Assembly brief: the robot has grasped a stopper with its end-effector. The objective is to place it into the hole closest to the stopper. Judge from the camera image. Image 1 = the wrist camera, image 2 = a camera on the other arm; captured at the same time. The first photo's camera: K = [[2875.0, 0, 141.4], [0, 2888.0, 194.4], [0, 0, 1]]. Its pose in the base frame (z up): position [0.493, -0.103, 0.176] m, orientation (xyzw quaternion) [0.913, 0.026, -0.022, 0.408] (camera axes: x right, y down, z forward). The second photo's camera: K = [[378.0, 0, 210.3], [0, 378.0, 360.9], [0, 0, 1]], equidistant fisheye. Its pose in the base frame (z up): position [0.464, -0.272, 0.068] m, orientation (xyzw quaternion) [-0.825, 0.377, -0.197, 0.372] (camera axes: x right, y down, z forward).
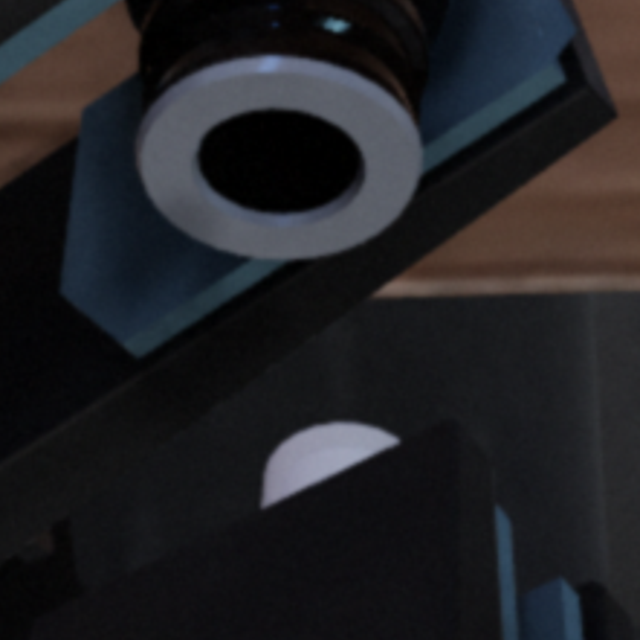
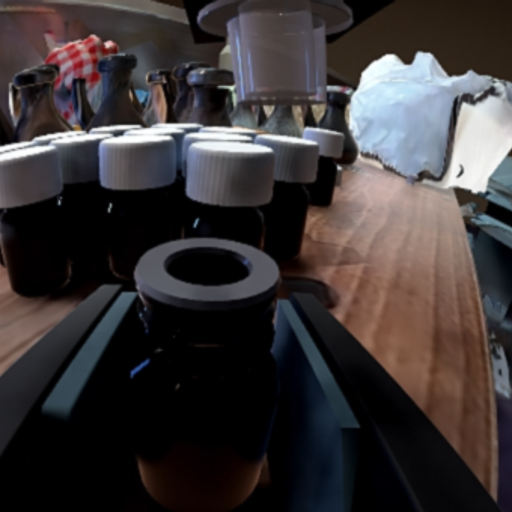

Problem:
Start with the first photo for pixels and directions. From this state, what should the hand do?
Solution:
Swing the stopper's tail end 9.4° farther from the camera, pivoting on its leading end. Move the stopper 5 mm left and 6 mm closer to the camera. Then guide it straight in.
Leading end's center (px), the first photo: (343, 479)
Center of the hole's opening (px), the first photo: (278, 168)
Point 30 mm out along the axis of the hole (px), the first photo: (263, 542)
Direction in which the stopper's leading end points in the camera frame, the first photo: [0.05, -0.62, 0.78]
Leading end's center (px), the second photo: (281, 102)
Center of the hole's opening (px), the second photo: (208, 264)
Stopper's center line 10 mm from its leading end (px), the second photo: (275, 22)
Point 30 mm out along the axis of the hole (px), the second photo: (220, 23)
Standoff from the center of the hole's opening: 21 mm
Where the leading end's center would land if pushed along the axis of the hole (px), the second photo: (263, 265)
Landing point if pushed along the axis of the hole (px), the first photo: (347, 226)
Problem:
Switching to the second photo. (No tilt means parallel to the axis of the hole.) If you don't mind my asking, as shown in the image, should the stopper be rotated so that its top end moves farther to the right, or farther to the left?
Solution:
Its top end should move 7.7° farther to the right.
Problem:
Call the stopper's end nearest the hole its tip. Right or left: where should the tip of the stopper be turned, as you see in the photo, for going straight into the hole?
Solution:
left
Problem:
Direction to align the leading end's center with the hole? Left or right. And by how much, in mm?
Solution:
7 mm left
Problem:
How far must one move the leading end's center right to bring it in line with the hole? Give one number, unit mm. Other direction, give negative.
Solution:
-7
